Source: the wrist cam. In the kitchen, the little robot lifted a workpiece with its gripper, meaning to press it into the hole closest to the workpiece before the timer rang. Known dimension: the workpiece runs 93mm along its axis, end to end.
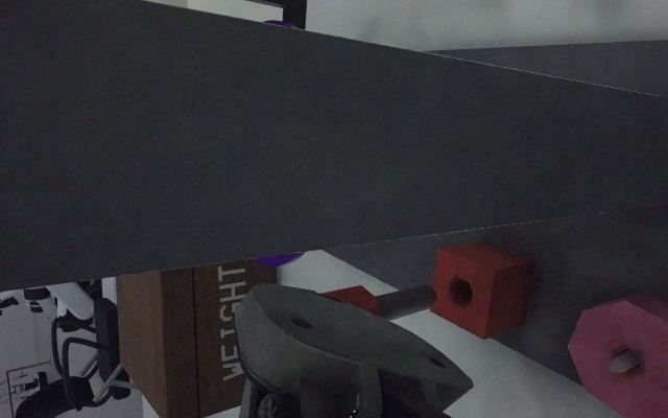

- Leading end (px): (430, 295)
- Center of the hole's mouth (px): (459, 292)
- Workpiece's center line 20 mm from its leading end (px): (404, 302)
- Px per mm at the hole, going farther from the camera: 1.7
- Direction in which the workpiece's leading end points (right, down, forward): [0.67, -0.01, 0.74]
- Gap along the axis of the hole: 16 mm
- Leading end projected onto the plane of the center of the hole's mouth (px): (455, 289)
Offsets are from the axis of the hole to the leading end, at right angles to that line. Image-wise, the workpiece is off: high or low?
High
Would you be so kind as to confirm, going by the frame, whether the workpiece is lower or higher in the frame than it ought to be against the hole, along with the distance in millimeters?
Higher, 2 mm
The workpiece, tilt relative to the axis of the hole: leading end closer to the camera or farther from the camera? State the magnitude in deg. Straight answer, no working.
13° farther
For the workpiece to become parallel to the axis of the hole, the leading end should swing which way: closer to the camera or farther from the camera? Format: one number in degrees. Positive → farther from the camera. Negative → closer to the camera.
-13
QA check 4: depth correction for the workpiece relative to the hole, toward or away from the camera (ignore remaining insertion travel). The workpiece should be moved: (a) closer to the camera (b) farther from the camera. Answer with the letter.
a
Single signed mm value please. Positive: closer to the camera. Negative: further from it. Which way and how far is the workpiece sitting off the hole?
-2
